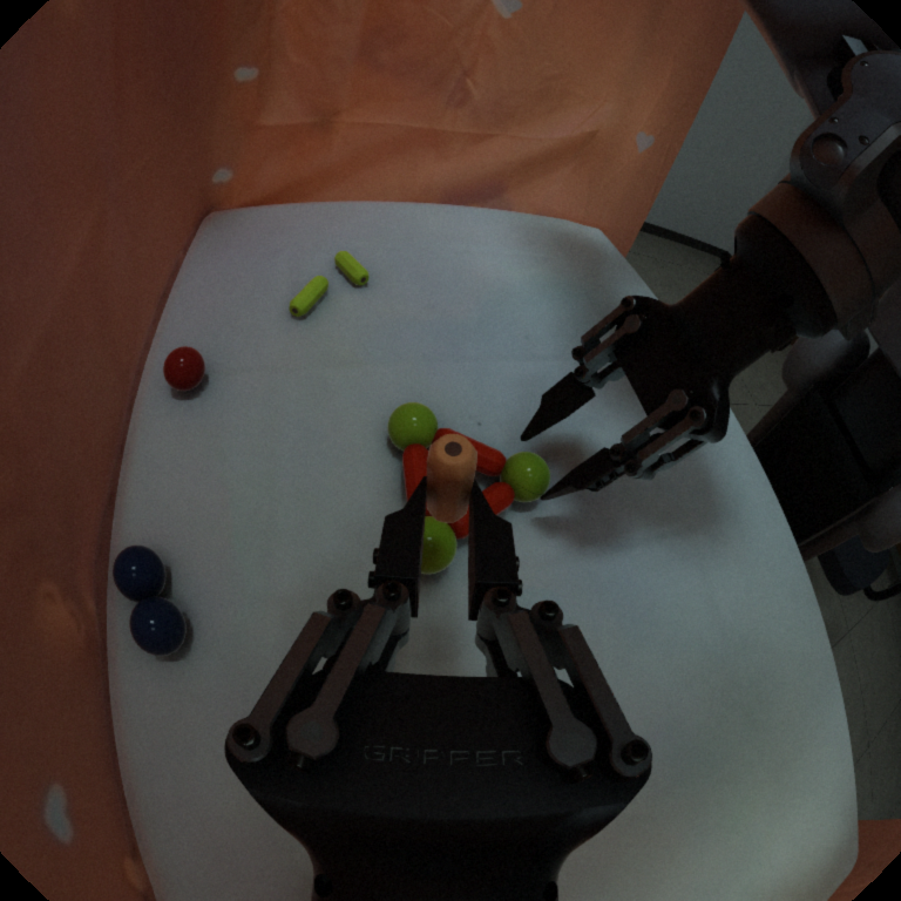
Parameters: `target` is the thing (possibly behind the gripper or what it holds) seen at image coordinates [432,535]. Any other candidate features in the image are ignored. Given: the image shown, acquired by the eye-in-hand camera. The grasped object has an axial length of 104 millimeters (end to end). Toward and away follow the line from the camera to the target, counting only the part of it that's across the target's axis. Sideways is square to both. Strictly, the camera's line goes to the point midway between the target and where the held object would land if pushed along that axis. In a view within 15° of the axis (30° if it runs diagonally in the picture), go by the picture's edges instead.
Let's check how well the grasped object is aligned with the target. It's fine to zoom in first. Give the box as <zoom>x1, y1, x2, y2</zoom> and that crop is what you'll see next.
<zoom>390, 490, 510, 610</zoom>
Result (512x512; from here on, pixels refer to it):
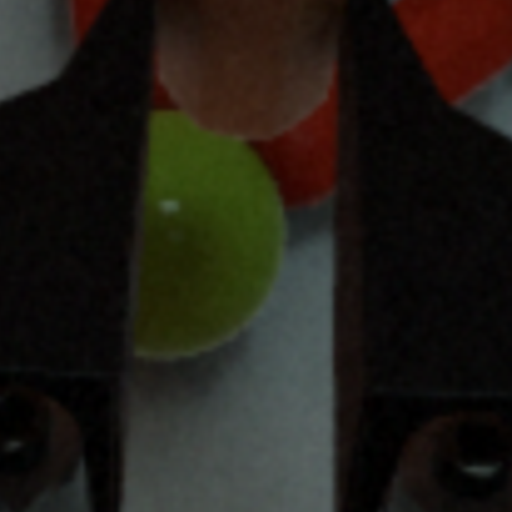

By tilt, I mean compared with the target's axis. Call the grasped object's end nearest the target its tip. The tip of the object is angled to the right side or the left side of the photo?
It is angled to the right side.

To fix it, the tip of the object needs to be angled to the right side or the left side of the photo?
It needs to be angled to the left side.
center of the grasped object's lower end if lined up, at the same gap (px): [205, 133]
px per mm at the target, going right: 7.7
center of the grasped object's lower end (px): [234, 172]
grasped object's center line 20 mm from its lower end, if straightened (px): [267, 107]

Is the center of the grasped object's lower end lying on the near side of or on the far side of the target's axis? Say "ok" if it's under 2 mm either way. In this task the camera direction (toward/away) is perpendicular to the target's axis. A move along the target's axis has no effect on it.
near side

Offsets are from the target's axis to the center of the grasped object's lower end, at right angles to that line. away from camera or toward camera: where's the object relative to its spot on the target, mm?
toward camera, 2.9 mm
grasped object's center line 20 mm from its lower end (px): [241, 105]
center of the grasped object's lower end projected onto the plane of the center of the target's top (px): [206, 227]
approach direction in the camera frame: [-0.19, 0.52, 0.83]
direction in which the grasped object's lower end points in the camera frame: [-0.05, 0.53, 0.84]
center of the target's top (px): [180, 191]
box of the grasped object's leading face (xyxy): [114, 62, 355, 288]
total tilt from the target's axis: 8 degrees
